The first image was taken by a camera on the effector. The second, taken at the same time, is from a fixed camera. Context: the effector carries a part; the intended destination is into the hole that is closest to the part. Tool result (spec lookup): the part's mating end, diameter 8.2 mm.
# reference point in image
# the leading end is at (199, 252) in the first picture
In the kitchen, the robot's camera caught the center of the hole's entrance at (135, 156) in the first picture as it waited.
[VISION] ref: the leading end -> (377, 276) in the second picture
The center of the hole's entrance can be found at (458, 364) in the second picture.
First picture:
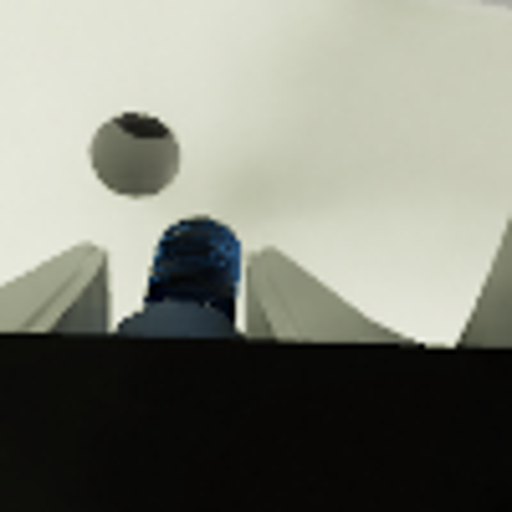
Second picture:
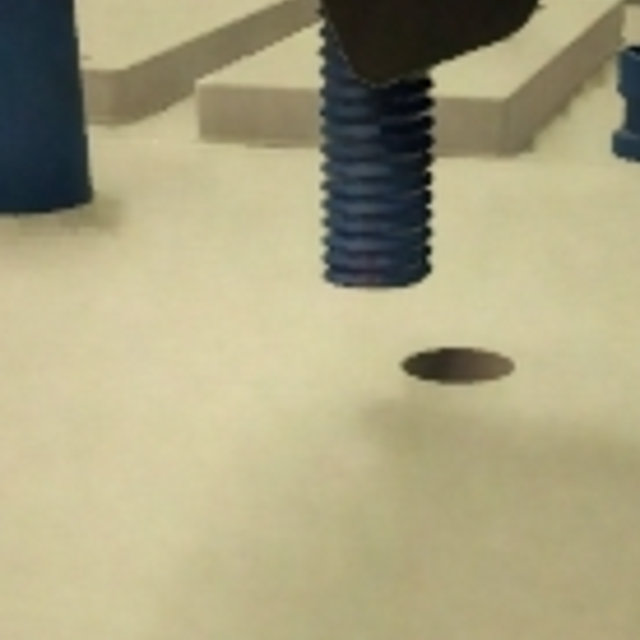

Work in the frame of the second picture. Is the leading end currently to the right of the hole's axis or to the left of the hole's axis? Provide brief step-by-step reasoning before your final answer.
Leading end at (377, 276), hole at (458, 364)
Gap along the axis ≈ 8.7 mm
Pushed straight in, it lands at (379, 390)
Its miss has a component of 79.3 px to the left
Scale that way ≈ 12.77 px/mm
Offset = 79.3 / 12.77 = 6.2 mm
=> Left
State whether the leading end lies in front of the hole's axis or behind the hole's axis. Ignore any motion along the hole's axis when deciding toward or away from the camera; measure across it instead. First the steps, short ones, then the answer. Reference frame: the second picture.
The second picture: leading end at (377, 276), hole at (458, 364)
The first picture: leading end at (199, 252), hole at (135, 156)
Let g be the gap along the axis, d the offset away from the second picture's camera, and s the offset to the right in the second picture
s ≈ -6.2 mm
In the second picture it looks 6.3 mm out along the axis: 0.95 g + 0.31 d + 0.01 s = 6.3
In the first picture it looks 8.0 mm across the axis (right is positive): -0.96 d - 0.29 s = 8.0
Solving: g = 8.8 mm, d = -6.5 mm
=> In front
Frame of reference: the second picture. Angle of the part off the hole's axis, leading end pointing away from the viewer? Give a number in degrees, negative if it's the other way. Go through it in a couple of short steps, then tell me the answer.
Leading end at (377, 276)
10 mm back along its center line: (376, 135)
If it were straight, that would be at (375, 135)
The difference has a component of 0.5 px away from the viewer
At about 2.89 px/mm, that's 0.5 / 2.89 = 0.2 mm
Its back end leans asin(0.2 / 10) = 1° that way, so its leading end points toward the viewer
=> -1
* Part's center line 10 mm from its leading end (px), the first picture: (190, 306)
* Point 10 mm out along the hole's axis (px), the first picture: (124, 202)
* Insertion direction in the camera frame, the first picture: [0.08, -0.30, 0.95]
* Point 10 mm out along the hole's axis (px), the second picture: (459, 237)
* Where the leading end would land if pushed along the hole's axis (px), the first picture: (205, 210)
